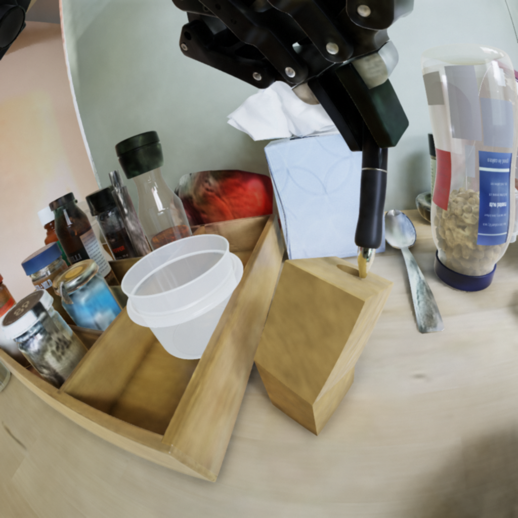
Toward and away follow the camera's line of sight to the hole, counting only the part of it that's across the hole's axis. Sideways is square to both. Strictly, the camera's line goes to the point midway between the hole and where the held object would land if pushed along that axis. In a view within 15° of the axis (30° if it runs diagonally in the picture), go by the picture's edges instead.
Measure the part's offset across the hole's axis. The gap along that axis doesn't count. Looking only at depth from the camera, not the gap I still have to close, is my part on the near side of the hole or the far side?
It's on the near side.
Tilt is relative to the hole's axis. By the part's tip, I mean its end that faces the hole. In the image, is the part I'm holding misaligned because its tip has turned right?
Yes
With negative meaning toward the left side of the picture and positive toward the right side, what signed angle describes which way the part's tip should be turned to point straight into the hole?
-12°
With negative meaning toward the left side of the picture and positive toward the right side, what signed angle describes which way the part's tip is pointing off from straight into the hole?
+12°
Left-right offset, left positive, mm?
-6.1 mm
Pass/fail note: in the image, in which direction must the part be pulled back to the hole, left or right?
Left
